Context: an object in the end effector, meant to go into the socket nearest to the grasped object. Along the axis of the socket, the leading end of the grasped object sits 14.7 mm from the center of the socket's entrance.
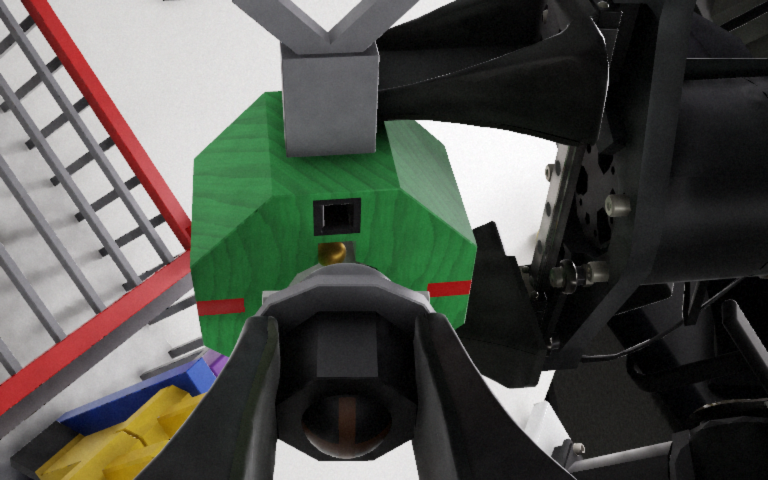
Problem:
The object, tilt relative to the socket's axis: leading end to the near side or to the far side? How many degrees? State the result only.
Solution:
far side, 2°
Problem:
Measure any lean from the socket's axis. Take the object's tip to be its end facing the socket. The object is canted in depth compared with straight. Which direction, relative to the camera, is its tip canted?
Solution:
Away from the camera
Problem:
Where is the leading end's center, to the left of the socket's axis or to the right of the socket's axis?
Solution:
right
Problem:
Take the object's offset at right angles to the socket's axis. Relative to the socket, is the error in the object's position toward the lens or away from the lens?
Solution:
Toward the lens
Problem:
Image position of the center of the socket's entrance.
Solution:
[337, 297]
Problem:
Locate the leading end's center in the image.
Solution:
[346, 298]
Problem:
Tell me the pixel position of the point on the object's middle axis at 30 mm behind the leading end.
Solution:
[346, 413]
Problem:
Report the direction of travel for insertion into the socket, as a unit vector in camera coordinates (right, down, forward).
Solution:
[-0.14, -0.69, 0.71]
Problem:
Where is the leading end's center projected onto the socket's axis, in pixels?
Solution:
[344, 344]
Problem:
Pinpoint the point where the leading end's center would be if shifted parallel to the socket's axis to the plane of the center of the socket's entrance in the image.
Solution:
[339, 250]
